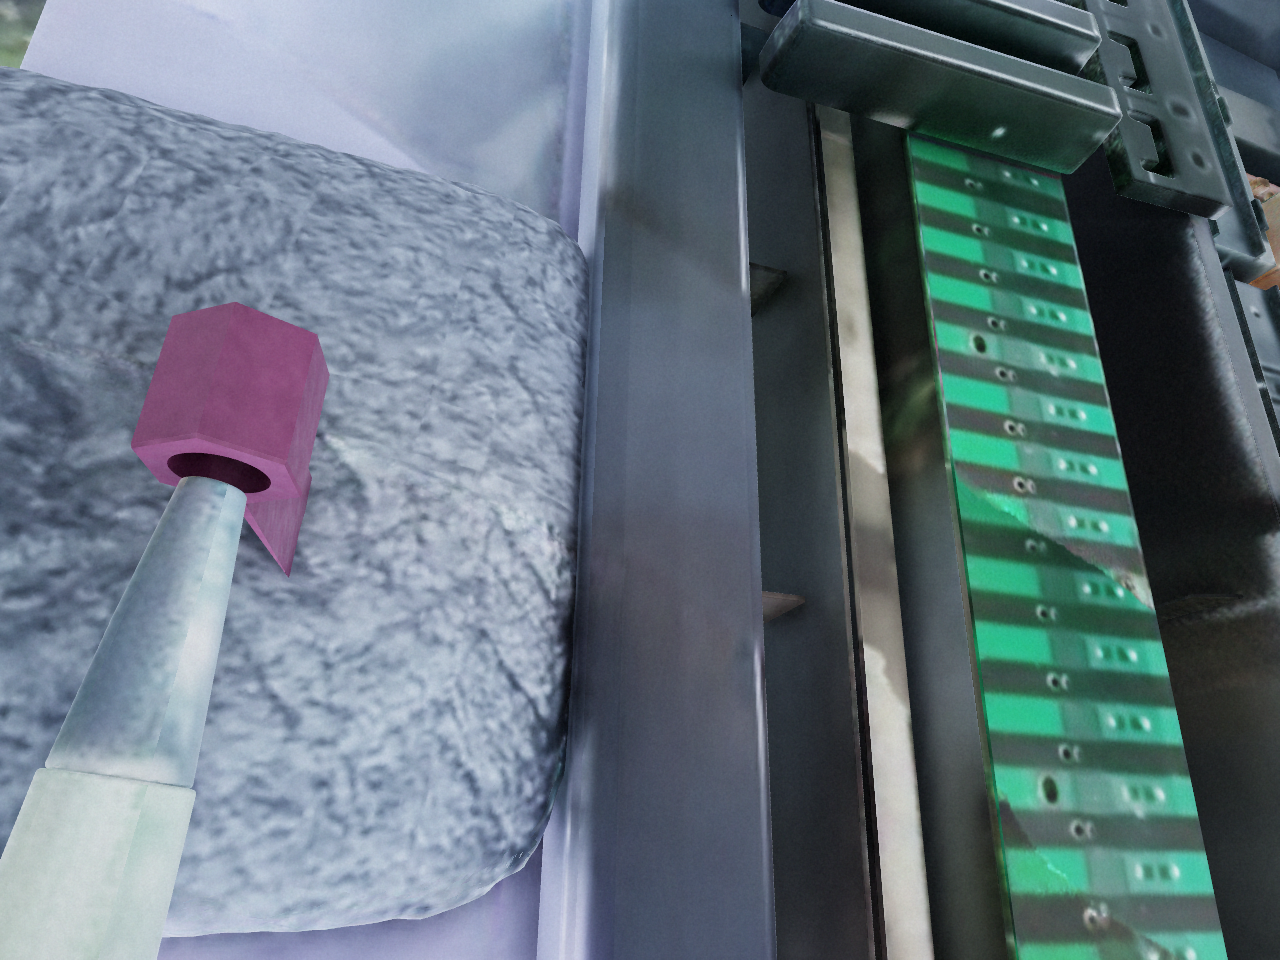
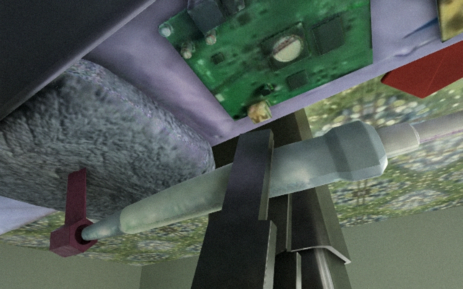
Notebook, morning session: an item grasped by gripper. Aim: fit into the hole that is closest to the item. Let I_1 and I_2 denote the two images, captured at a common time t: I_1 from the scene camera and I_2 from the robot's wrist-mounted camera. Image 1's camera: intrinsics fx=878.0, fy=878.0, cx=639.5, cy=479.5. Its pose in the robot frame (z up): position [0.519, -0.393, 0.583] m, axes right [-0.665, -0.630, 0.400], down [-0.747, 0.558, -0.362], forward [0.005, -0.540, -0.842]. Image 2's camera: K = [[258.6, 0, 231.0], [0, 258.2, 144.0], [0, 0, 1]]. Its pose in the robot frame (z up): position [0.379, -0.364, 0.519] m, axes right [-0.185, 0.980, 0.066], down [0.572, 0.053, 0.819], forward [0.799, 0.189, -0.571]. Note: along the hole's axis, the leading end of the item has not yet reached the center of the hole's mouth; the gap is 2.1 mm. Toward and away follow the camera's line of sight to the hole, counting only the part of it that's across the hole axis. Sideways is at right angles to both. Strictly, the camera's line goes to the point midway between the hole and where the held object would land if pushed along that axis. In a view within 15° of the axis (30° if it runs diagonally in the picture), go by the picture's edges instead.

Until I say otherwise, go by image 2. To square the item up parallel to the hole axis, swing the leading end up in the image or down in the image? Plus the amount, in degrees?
0°

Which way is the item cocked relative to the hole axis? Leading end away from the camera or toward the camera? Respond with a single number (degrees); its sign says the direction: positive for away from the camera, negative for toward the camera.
-4

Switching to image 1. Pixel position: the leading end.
(214,488)

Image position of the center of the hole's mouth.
(220,473)

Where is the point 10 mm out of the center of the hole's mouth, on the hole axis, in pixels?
(199,547)

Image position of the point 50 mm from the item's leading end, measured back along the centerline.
(58,923)

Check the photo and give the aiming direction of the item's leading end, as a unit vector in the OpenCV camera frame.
[0.13, -0.90, 0.41]

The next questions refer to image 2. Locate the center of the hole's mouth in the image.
(84,234)

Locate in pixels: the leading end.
(86,233)

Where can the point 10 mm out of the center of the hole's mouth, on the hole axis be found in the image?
(95,231)

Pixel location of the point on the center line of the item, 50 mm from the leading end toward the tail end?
(151,214)

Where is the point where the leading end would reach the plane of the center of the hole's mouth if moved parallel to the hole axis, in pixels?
(84,234)

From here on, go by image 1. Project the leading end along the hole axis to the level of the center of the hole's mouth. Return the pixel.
(218,473)

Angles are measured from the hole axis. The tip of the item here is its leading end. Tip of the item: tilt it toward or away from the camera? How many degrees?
Away, 2°

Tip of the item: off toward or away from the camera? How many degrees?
Toward, 2°
